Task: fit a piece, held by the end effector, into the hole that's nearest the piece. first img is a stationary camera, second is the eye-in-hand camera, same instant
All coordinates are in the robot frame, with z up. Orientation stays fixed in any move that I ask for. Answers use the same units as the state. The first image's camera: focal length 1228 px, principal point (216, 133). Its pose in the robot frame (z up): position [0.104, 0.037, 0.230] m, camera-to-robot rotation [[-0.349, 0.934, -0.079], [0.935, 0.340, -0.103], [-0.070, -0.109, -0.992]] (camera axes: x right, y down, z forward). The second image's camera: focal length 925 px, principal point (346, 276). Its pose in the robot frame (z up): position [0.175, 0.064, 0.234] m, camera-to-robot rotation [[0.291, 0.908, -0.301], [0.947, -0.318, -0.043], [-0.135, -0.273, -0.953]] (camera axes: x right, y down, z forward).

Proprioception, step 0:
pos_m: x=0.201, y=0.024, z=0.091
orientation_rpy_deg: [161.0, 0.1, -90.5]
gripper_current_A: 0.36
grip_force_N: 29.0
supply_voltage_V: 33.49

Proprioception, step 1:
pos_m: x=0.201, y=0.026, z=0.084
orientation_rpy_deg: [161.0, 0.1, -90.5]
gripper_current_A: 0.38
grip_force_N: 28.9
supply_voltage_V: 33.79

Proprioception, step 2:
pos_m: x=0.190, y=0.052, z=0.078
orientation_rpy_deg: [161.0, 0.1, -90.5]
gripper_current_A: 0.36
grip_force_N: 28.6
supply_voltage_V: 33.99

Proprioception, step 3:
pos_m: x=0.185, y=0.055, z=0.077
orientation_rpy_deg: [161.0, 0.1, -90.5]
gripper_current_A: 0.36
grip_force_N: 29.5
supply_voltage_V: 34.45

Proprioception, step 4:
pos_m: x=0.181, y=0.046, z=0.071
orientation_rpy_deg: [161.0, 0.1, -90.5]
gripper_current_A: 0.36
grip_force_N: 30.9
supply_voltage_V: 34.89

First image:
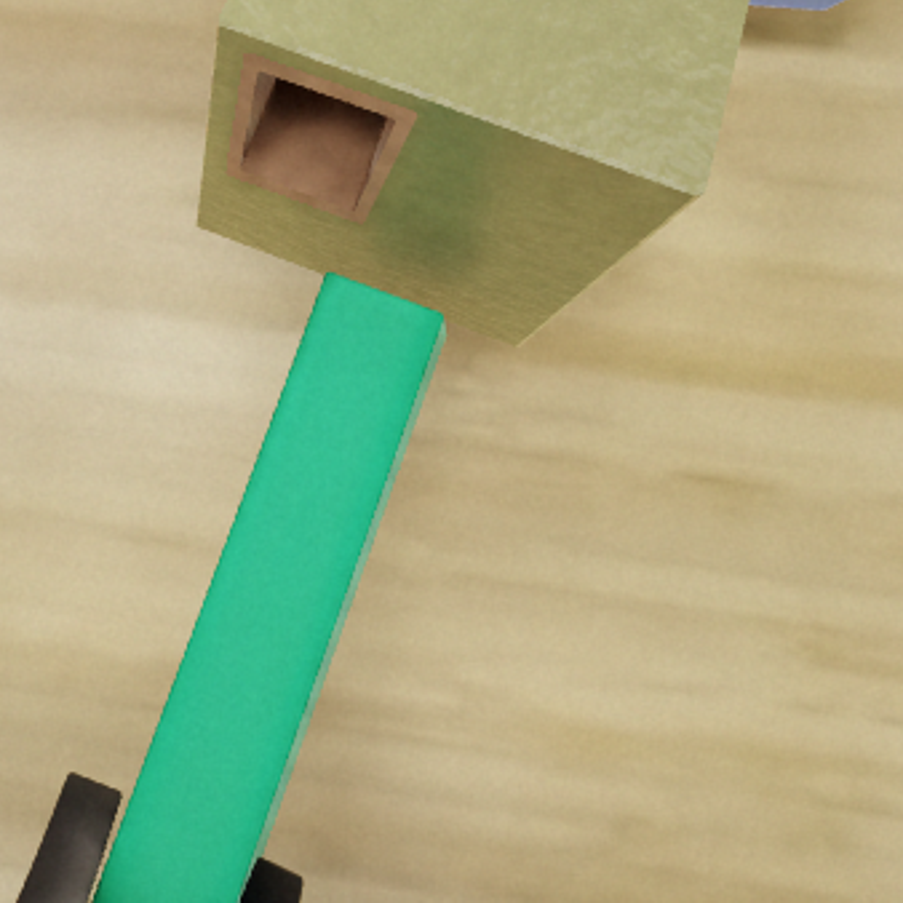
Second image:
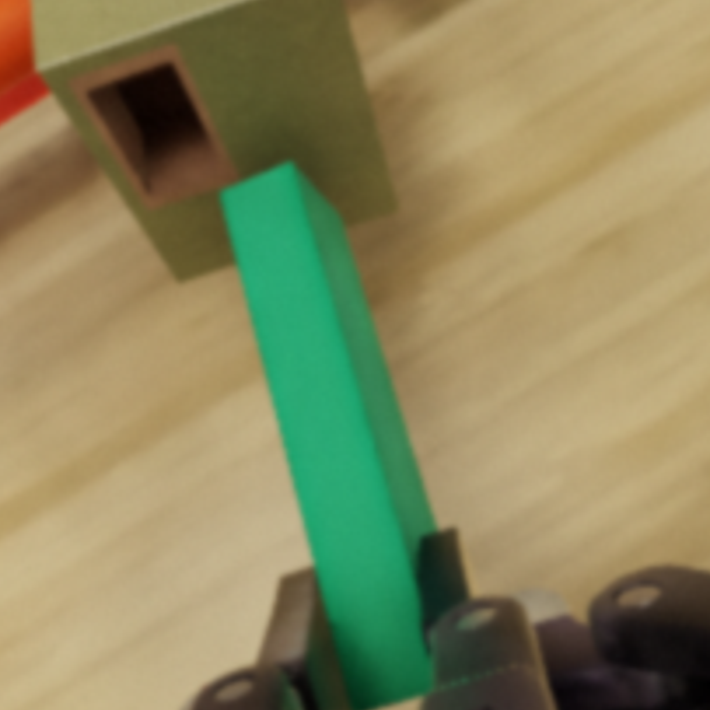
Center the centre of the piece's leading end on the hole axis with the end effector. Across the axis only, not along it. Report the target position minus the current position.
x=-0.006, y=-0.016, z=0.019

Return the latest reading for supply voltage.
34.89 V

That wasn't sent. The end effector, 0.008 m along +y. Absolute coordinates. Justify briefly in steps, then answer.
Now at x=0.181, y=0.046, z=0.071
Move by x=0.000, y=0.008, z=0.000
x: 0.181 + 0.000 = 0.181
y: 0.046 + 0.008 = 0.054
z: 0.071 + 0.000 = 0.071
Answer: x=0.181, y=0.054, z=0.071

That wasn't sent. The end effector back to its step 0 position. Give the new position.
x=0.201, y=0.024, z=0.091
